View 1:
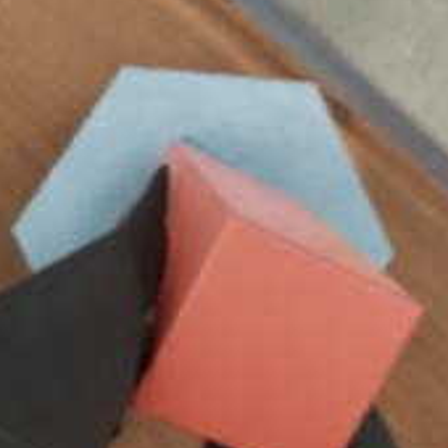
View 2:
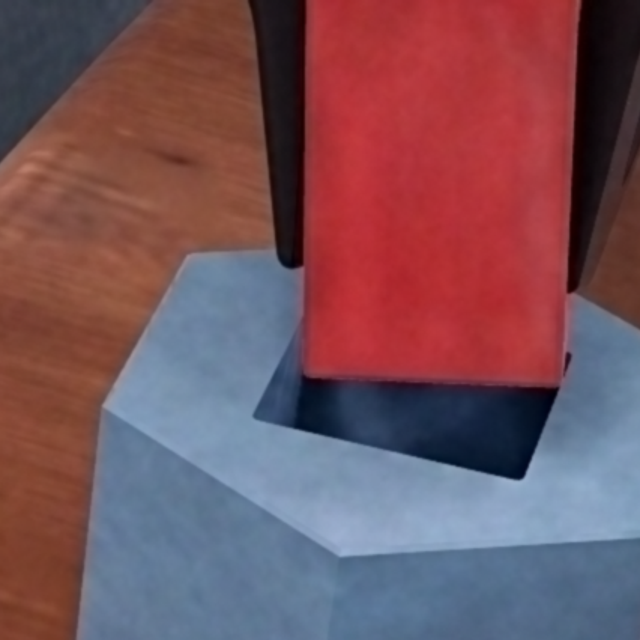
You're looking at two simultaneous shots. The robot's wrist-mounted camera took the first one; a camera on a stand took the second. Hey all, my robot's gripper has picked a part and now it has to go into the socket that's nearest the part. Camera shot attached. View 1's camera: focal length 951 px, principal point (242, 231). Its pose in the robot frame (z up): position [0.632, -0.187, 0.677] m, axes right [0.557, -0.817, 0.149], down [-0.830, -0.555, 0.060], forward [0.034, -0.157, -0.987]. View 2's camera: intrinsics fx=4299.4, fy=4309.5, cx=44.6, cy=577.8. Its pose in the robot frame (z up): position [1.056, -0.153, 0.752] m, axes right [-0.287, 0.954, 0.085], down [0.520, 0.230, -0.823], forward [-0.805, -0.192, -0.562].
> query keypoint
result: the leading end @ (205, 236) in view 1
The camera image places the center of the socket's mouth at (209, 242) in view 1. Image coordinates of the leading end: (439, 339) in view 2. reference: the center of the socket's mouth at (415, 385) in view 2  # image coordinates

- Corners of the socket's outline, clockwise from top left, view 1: (185, 131), (318, 223), (232, 351), (96, 262)
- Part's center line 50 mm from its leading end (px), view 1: (263, 329)
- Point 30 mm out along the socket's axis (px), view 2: (451, 156)
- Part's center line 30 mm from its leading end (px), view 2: (445, 88)
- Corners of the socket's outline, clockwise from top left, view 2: (313, 294), (573, 352), (522, 481), (250, 418)
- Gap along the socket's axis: 0.69 cm
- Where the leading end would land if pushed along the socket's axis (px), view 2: (431, 391)
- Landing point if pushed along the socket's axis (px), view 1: (201, 234)
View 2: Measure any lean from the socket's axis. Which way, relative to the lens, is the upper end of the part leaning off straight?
Away from the lens
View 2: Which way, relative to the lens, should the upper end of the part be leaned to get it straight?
Toward the lens
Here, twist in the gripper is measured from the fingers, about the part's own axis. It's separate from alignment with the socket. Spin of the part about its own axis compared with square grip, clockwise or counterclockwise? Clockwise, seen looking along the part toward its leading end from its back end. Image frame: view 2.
Counterclockwise
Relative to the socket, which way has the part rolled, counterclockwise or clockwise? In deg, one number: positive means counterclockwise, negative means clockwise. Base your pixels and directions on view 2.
8
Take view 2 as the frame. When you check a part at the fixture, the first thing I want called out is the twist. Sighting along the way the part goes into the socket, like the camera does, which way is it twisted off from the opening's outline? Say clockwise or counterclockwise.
counterclockwise
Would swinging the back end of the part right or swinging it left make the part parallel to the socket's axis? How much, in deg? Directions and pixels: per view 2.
Right, 7°
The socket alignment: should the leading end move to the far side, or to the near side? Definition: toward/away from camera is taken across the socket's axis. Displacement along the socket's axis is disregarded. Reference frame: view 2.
Far side
